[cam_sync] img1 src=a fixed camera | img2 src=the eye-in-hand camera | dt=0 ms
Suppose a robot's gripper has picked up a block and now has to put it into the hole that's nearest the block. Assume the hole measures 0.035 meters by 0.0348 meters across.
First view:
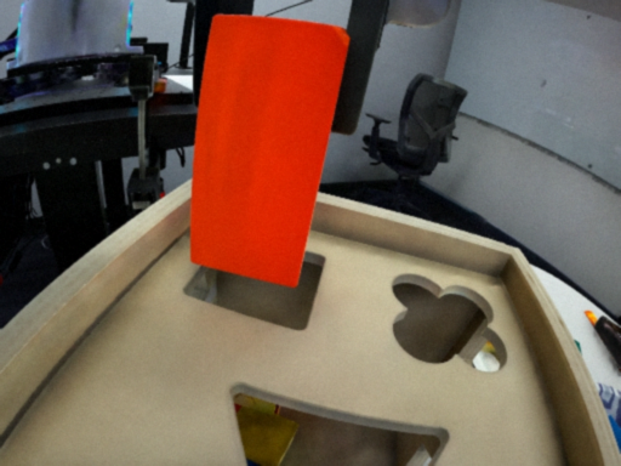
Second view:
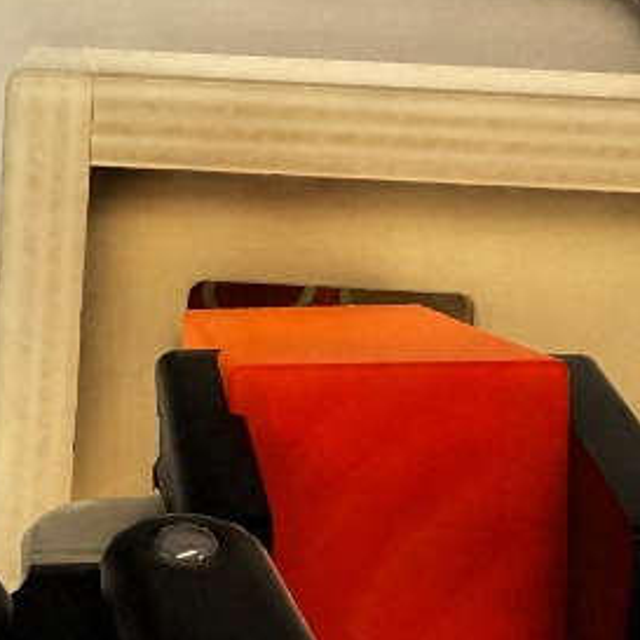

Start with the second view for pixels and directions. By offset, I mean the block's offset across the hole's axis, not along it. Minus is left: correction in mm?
2.9 mm
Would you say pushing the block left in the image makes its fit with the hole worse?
Yes
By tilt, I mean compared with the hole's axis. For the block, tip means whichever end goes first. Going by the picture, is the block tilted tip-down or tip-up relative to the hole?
tip-down
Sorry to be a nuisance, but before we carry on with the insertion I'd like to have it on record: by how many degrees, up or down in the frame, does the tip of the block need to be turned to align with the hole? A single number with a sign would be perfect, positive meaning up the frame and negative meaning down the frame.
+4.9°
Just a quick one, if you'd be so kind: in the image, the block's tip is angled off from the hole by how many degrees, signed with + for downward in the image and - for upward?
+4.9°
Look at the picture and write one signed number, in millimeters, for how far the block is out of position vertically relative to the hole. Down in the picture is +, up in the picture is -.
-1.6 mm
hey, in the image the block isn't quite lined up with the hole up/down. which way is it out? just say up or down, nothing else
up
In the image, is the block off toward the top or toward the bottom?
Top
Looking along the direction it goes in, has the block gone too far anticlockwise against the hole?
Yes
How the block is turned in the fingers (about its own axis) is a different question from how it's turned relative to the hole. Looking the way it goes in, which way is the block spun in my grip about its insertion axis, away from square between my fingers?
Counterclockwise
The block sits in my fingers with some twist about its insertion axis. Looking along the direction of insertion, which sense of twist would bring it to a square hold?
Clockwise
